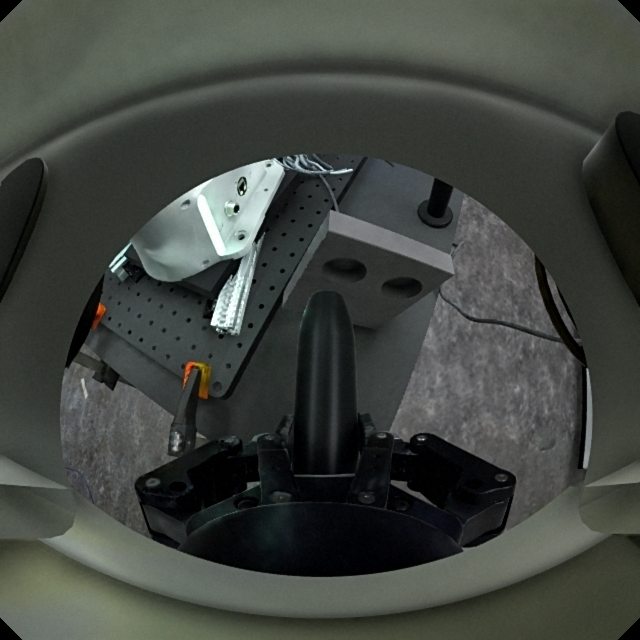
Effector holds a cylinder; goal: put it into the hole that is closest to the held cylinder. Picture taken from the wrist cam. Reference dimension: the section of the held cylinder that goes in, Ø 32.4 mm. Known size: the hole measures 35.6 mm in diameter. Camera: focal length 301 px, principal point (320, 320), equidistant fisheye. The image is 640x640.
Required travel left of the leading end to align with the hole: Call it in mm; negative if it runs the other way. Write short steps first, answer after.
Leading end at (326, 298), hole at (344, 271)
Gap along the axis ≈ 25.3 mm
Pushed straight in, it lands at (328, 270)
Its miss has a component of 15.4 px left
Scale that way ≈ 1.29 px/mm
Offset = 15.4 / 1.29 = 11.9 mm
So: -11.9
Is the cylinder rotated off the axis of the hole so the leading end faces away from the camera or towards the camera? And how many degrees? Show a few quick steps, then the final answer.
If it were straight, the cylinder would be seen about 61° from end-on
It's seen about 57° from end-on
Its back end leans 61 - 57 = 4° towards the camera, so its leading end points away from the camera
So: away, 4°
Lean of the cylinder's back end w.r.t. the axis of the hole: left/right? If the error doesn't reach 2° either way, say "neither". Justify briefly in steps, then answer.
Leading end at (326, 298)
50 mm back along its center line: (326, 363)
If it were straight, that would be at (321, 364)
The difference has a component of 4.6 px right
At about 1.52 px/mm, that's 4.6 / 1.52 = 3.0 mm
Its back end leans asin(3.0 / 50) = 3° that way, so its leading end points left
So: right
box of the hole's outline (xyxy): [321, 257, 366, 283]
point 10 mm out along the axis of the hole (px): (343, 282)
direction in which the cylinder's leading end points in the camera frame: [0.01, -0.87, 0.49]
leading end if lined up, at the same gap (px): (342, 300)
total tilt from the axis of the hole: 6°
